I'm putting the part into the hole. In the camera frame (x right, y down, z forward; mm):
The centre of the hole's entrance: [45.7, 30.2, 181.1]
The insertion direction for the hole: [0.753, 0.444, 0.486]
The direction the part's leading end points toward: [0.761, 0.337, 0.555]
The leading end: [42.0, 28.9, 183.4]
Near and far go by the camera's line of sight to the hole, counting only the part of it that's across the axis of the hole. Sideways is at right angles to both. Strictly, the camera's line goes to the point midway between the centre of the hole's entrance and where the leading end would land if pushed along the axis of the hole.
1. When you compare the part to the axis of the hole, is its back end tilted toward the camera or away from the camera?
Toward
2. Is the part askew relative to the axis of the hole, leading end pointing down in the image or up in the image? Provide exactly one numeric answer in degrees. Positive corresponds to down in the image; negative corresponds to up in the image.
-6
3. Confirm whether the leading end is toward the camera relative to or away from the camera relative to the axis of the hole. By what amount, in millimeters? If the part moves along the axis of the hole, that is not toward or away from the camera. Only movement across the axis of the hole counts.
4 mm away
